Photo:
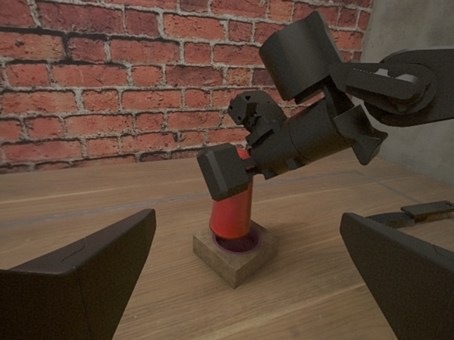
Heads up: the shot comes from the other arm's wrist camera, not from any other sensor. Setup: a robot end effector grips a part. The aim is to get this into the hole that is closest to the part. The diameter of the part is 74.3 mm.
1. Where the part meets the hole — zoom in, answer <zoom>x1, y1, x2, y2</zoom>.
<zoom>170, 170, 280, 280</zoom>
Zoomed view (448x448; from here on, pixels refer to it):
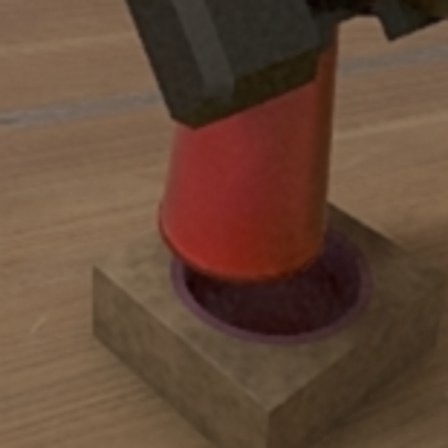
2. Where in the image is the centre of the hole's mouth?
(271, 270)
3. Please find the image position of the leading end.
(242, 223)
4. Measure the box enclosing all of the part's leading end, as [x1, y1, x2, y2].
[157, 169, 326, 285]
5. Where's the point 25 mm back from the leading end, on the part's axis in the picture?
(247, 177)
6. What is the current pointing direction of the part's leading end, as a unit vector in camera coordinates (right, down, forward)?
[-0.09, 0.88, 0.47]
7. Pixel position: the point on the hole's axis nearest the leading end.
(275, 227)
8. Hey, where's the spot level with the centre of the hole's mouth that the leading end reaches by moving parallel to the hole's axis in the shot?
(238, 266)
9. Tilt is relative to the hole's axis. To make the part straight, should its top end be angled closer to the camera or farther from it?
It should be angled farther from the camera.
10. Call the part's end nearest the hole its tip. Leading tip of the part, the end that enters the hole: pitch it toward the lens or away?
Toward the lens
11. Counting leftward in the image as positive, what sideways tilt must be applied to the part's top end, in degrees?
2°
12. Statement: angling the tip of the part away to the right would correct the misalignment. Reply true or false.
true
